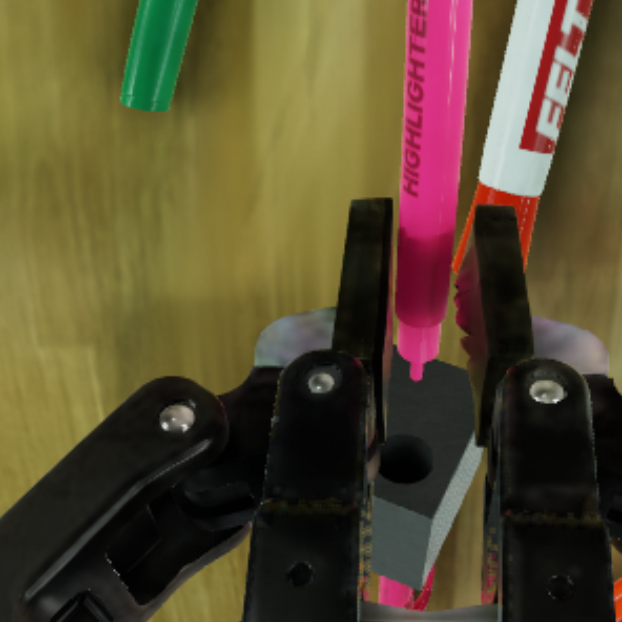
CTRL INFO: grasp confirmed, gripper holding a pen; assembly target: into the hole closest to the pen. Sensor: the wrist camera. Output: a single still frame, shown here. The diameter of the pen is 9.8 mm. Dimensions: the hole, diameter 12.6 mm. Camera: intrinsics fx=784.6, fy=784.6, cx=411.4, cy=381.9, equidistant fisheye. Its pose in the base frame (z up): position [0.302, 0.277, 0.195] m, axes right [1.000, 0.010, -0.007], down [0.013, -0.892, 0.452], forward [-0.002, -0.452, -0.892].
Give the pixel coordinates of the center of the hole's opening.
(403, 458)

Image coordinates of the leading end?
(416, 378)

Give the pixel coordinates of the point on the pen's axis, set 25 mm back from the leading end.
(421, 290)

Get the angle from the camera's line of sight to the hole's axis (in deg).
35

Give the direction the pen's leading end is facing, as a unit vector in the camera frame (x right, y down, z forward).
[-0.04, 0.64, 0.77]

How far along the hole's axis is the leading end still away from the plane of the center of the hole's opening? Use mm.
10.5 mm

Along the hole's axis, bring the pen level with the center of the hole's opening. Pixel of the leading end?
(413, 410)

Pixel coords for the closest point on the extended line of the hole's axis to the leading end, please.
(406, 427)

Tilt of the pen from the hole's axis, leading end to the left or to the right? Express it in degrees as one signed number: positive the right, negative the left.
1

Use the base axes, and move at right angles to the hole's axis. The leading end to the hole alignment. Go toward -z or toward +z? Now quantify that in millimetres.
11.7 mm +z

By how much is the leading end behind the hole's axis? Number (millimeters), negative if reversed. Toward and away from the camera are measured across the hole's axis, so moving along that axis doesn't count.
12.8

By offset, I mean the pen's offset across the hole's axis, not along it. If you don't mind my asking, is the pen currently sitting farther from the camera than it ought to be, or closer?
farther

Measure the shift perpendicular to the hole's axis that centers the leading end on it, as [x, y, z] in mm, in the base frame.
[-1.8, -4.8, 11.7]

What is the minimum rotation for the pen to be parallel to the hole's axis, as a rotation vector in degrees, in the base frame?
[0, 1, -1]
